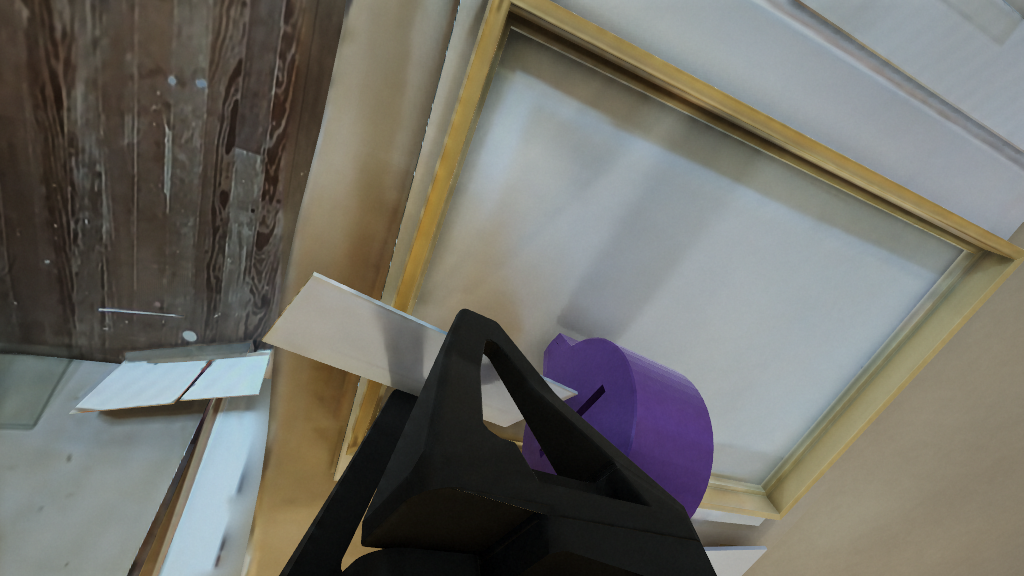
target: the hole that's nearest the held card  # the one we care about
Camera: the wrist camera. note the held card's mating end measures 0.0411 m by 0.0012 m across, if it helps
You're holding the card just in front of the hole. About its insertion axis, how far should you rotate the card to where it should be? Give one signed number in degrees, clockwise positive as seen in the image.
-17°
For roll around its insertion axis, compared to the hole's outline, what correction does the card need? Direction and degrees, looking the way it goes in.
Counterclockwise 17°
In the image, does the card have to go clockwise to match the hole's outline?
No.
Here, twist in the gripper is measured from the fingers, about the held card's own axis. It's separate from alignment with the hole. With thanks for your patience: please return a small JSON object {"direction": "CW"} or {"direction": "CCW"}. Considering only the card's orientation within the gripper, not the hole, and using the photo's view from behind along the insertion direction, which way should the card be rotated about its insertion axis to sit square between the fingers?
{"direction": "CCW"}
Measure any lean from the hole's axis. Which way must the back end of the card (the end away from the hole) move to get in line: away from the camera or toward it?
Away from the camera
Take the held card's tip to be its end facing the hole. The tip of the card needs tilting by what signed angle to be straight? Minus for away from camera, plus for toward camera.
+10°
